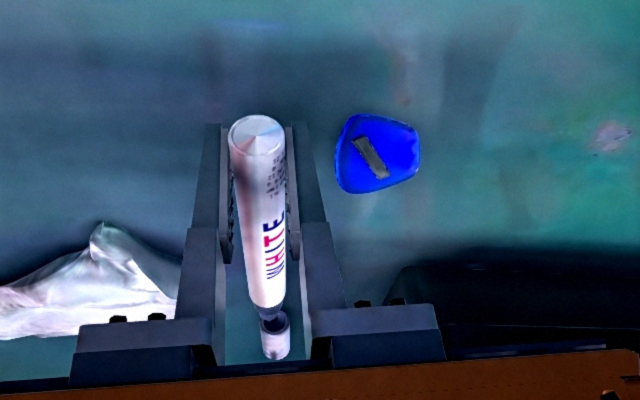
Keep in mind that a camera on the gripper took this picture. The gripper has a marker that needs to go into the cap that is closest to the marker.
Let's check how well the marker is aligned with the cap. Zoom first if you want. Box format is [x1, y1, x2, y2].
[210, 260, 310, 360]
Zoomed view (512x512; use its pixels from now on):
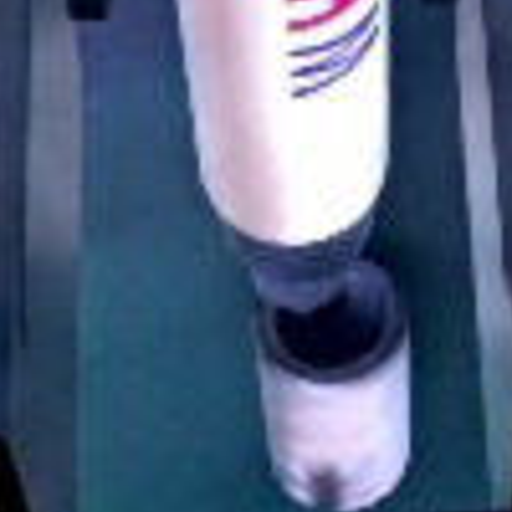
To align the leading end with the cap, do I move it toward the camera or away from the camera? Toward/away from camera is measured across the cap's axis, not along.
Away
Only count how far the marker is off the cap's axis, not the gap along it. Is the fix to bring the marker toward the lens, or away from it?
Away from the lens, 2.5 mm.
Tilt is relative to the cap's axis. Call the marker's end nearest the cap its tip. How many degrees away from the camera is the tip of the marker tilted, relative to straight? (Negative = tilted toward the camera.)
9°
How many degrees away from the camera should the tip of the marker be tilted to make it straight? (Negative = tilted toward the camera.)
-9°
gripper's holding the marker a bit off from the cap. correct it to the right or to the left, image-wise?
to the right
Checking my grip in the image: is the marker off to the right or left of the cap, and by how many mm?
Left, 2.5 mm
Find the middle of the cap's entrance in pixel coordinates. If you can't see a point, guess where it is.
(330, 317)
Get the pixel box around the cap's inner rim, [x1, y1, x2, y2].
[274, 268, 386, 368]
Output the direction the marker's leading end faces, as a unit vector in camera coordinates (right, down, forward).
[-0.05, 0.56, 0.83]
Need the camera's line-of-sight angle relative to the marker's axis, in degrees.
22
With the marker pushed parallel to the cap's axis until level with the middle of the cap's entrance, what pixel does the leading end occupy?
(307, 341)
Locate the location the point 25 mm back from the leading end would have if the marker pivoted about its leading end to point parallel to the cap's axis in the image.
(292, 163)
